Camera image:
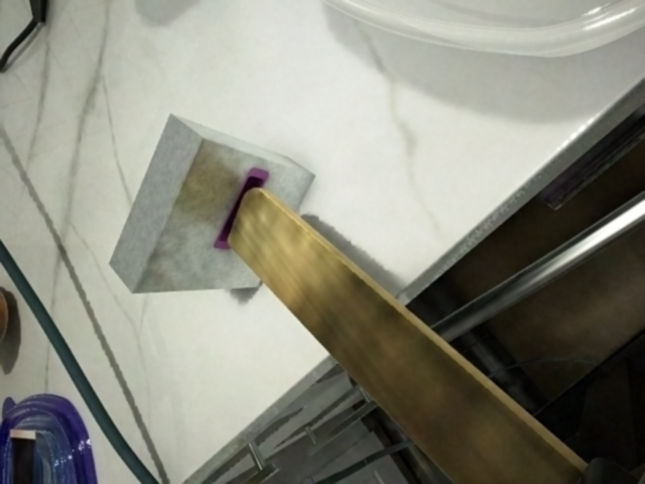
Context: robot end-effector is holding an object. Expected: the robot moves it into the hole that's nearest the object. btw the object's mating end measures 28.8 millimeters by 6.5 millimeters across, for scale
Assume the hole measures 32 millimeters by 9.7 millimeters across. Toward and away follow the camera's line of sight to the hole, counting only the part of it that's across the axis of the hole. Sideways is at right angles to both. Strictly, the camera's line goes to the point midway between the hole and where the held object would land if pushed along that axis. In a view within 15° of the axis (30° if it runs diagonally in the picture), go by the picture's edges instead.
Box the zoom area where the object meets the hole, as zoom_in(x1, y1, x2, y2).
zoom_in(140, 80, 430, 370)
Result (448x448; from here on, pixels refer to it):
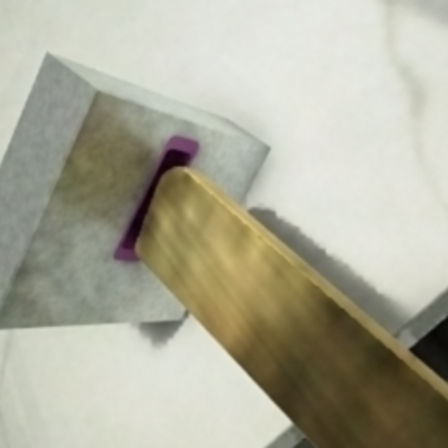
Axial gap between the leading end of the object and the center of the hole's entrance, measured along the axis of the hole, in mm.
3 mm
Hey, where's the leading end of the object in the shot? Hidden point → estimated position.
(158, 203)
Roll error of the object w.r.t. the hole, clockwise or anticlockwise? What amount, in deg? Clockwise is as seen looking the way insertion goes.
1.7 degrees anticlockwise
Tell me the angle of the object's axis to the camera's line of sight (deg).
35.2
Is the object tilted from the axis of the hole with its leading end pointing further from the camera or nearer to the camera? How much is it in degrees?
14.5 degrees further
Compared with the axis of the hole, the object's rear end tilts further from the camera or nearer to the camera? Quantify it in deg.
14.5 degrees nearer
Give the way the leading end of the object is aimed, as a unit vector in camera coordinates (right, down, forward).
[-0.55, -0.47, 0.69]
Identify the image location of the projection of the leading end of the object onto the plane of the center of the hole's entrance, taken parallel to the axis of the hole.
(151, 197)
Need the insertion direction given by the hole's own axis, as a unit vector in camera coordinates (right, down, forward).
[-0.69, -0.53, 0.49]
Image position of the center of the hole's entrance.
(156, 201)
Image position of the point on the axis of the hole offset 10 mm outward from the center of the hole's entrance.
(178, 219)
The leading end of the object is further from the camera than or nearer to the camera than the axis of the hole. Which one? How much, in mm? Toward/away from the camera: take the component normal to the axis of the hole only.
2 mm nearer
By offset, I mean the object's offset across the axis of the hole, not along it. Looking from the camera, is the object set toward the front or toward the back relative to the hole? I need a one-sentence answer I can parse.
It is set toward the front.
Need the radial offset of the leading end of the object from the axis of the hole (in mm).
2
